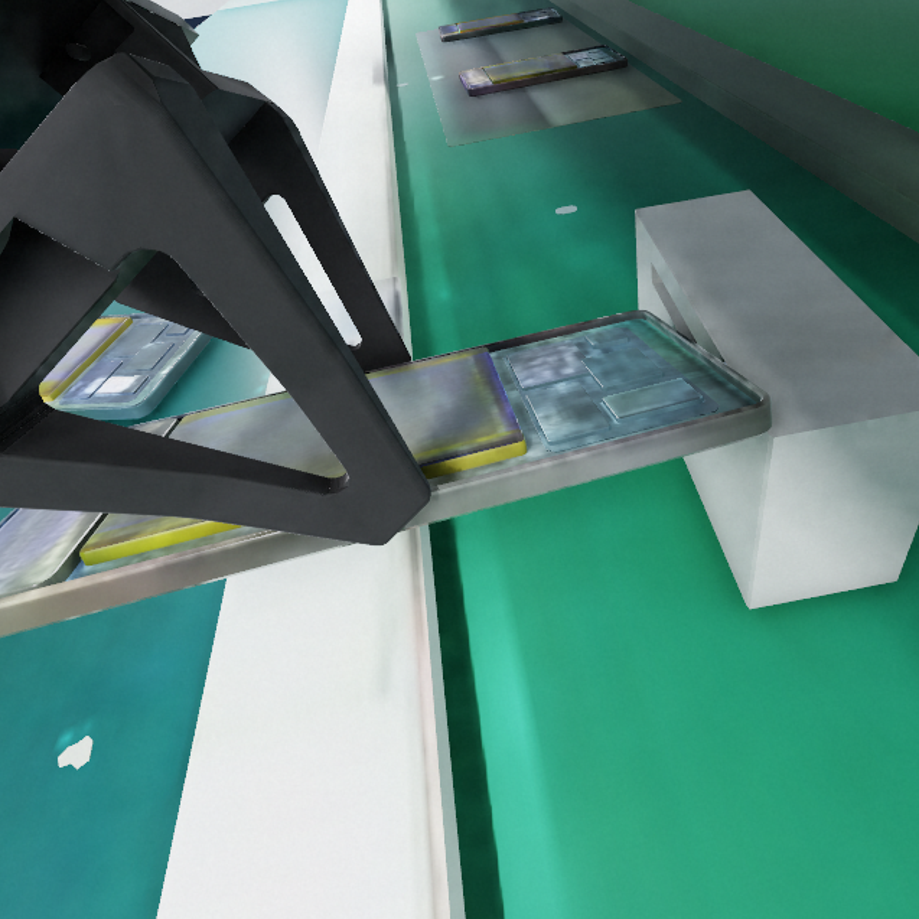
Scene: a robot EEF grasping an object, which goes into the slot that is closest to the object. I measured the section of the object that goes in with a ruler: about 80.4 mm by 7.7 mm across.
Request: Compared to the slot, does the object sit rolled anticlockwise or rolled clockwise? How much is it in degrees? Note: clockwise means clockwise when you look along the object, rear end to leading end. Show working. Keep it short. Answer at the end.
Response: Across its leading end, its midline runs from [698, 343] to [701, 370]
Matched to the slot, that would run from [700, 345] to [699, 368]
So it's rolled about 16° anticlockwise
Answer: Anticlockwise, 16°

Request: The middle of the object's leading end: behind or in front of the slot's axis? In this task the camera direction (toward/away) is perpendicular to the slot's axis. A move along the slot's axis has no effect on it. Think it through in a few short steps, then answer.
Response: Leading end at [700, 357], slot at [685, 333]
Gap along the axis ≈ 5.4 mm
Pushed straight in, it lands at [720, 353]
Its miss has a component of 30.8 px toward the viewer
Scale that way ≈ 0.97 px/mm
Offset = 30.8 / 0.97 = 31.8 mm
Answer: In front

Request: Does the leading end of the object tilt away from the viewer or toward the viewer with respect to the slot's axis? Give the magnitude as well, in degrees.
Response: Away, 6°
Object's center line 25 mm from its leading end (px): [609, 379]
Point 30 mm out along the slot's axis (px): [590, 350]
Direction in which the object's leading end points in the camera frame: [0.96, -0.23, 0.13]
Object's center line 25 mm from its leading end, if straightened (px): [606, 373]
